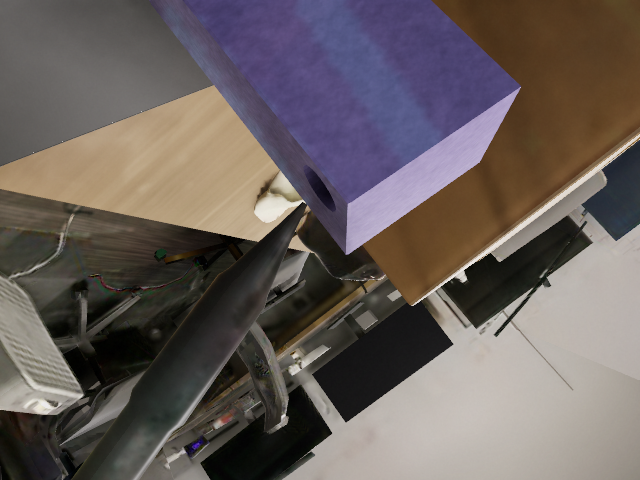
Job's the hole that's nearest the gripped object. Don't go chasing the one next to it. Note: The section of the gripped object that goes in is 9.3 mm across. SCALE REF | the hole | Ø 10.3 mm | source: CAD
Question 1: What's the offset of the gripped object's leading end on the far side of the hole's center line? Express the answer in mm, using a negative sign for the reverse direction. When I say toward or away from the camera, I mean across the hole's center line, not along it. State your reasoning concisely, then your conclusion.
Leading end at (304, 203), hole at (319, 188)
Gap along the axis ≈ 2.8 mm
Pushed straight in, it lands at (316, 195)
Its miss has a component of 6.6 px away from the camera
Scale that way ≈ 1.12 px/mm
Offset = 6.6 / 1.12 = 5.9 mm
Answer: 5.9
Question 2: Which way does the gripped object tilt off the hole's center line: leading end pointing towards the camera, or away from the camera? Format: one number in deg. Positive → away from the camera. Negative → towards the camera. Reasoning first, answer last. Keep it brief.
If it were straight, the gripped object would be seen about 80° from end-on
It's seen about 76° from end-on
Its rear end leans 80 - 76 = 4° towards the camera, so its leading end points away from the camera
Answer: 4
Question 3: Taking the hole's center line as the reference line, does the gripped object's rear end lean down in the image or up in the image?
Down
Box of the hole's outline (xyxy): [303, 164, 335, 212]
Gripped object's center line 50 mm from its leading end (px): (144, 426)
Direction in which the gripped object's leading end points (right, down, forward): [0.56, -0.80, 0.19]
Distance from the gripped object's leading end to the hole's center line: 5.9 mm
